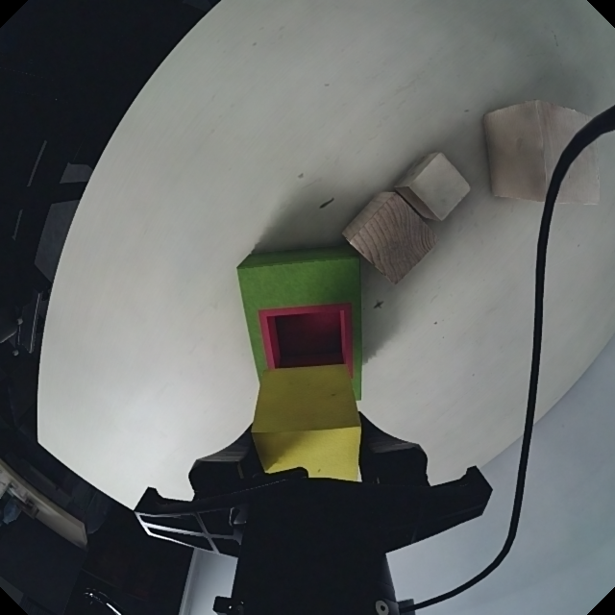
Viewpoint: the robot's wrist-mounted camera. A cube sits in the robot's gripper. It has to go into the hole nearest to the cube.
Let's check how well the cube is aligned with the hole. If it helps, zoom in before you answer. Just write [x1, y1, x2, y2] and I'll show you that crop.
[160, 290, 430, 560]
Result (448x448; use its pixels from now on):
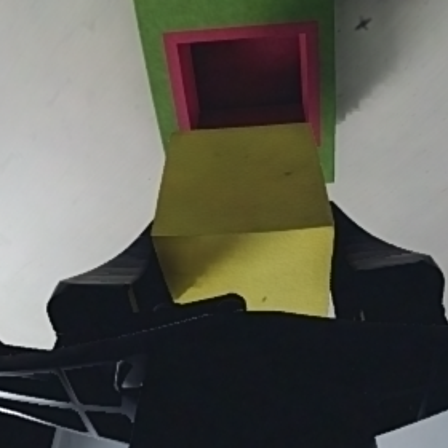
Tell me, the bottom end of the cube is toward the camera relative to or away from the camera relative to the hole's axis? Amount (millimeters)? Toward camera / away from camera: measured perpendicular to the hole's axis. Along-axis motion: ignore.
Away, 24 mm
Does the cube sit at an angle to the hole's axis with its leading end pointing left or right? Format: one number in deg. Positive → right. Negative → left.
-1
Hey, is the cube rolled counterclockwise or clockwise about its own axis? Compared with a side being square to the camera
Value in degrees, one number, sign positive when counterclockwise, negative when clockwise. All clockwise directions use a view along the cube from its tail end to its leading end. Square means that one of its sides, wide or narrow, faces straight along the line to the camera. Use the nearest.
3
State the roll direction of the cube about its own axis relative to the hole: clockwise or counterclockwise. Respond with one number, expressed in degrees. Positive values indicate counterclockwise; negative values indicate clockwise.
-1
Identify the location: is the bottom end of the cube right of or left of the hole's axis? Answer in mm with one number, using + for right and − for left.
0
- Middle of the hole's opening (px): [246, 94]
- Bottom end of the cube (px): [245, 179]
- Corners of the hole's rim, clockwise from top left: [175, 43], [305, 33], [309, 139], [193, 147]
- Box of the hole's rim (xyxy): [175, 33, 309, 147]
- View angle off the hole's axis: 31 deg
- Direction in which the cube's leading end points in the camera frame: [-0.02, -0.39, 0.92]
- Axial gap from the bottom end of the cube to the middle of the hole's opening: 35 mm
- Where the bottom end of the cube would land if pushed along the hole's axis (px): [245, 135]
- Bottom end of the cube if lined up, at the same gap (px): [245, 136]
